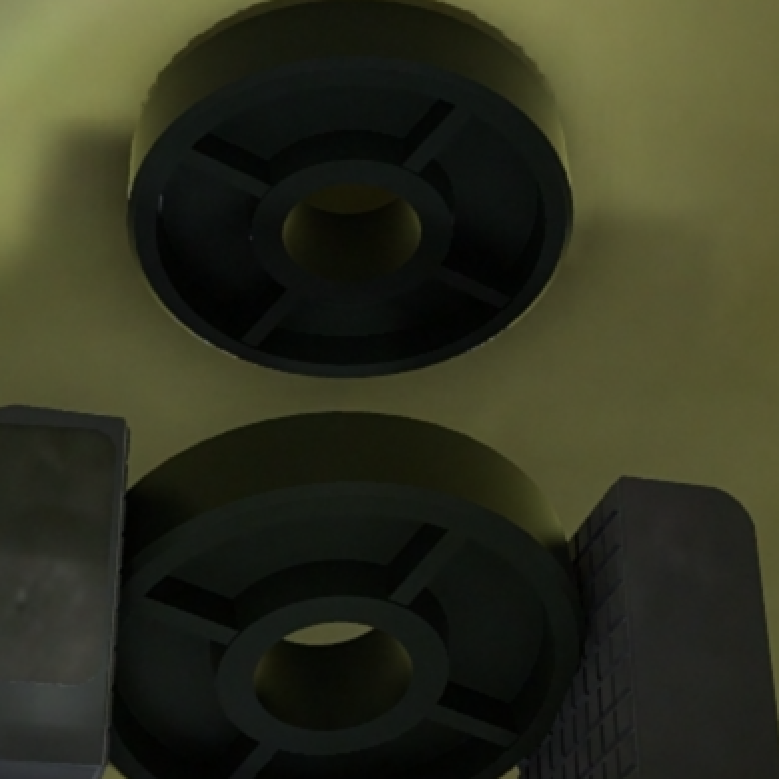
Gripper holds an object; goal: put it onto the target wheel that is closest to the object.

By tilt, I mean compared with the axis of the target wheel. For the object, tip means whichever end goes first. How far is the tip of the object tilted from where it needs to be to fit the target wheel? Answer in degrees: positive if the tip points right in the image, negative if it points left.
-3°

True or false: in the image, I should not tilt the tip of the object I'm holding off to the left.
True

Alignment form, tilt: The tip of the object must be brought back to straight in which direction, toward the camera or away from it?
The tip must be brought back 8° toward the camera.

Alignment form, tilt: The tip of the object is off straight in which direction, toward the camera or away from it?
The tip is off straight by 8° away from the camera.

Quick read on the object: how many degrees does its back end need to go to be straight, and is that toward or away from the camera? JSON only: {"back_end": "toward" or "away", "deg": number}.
{"back_end": "away", "deg": 8}

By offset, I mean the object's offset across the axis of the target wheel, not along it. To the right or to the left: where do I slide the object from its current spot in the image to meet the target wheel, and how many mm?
To the right, 2.1 mm

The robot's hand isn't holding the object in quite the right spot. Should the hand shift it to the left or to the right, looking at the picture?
It should shift it to the right.

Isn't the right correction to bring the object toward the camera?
Yes

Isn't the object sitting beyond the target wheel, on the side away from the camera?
Yes
